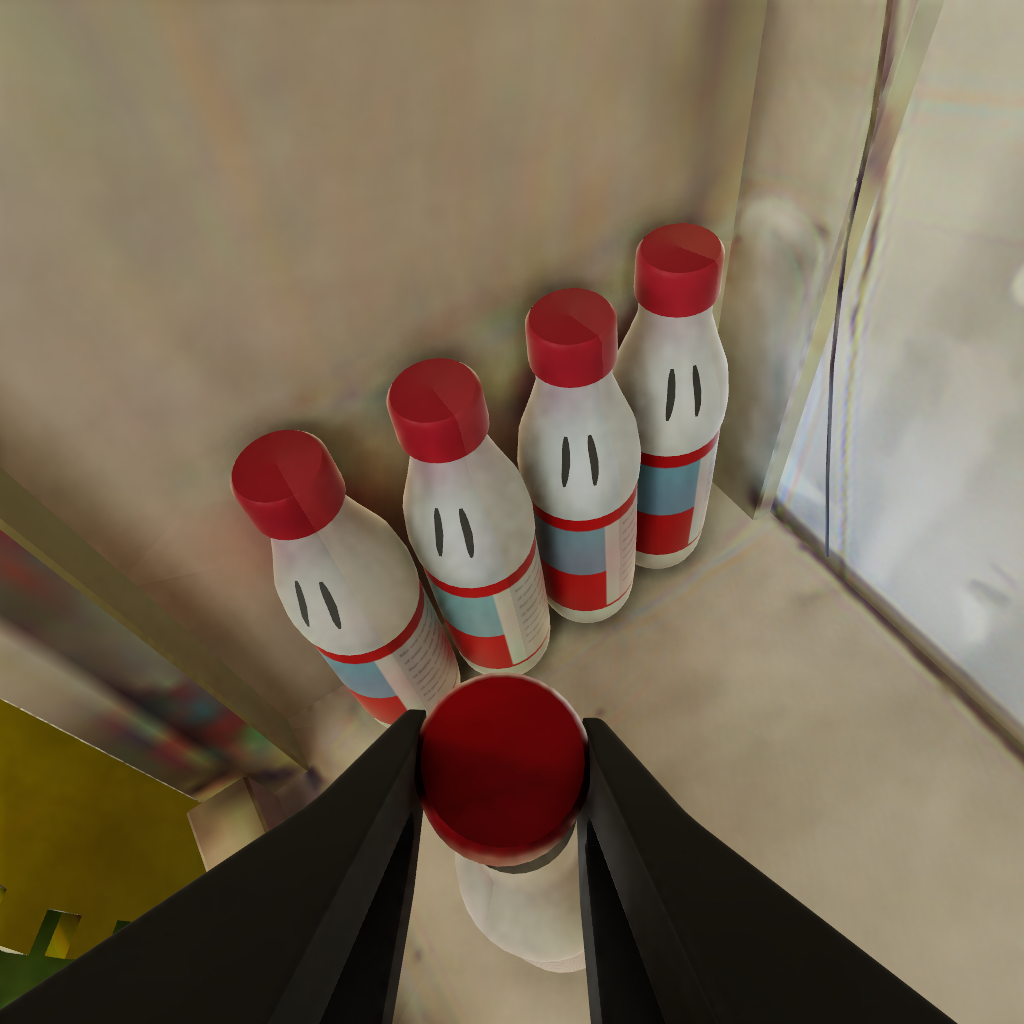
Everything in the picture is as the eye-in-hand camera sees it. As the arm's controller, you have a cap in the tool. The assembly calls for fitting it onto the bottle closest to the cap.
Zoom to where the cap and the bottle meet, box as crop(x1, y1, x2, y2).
crop(300, 630, 590, 920)
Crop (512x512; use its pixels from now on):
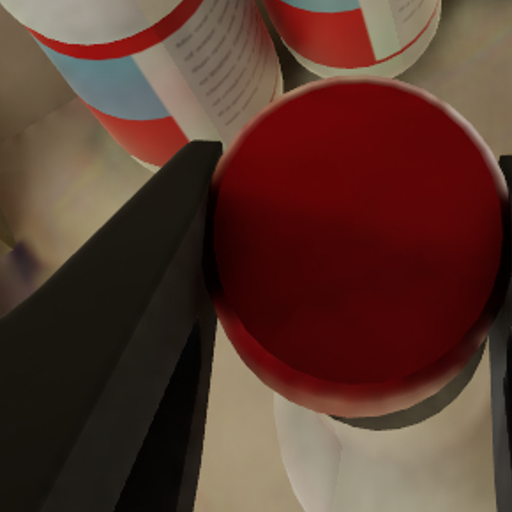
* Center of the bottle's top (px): (382, 311)
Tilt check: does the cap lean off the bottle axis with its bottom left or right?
Left
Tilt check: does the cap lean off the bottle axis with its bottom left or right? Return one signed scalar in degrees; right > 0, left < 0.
-8
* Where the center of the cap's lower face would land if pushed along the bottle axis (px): (380, 306)
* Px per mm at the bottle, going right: 10.1
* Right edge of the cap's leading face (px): (501, 255)
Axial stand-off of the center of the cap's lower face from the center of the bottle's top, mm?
Unclear from nearly end-on: about 16 to 31 mm. A side view would help.
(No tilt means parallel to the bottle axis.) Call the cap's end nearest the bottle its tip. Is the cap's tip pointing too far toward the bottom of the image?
No
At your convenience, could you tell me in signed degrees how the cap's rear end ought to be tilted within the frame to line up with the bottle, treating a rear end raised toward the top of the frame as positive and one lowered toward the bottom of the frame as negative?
+5°
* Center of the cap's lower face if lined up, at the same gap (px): (358, 262)
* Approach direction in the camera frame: [0.11, 0.56, 0.82]
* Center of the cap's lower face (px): (356, 256)
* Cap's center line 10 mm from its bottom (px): (357, 235)
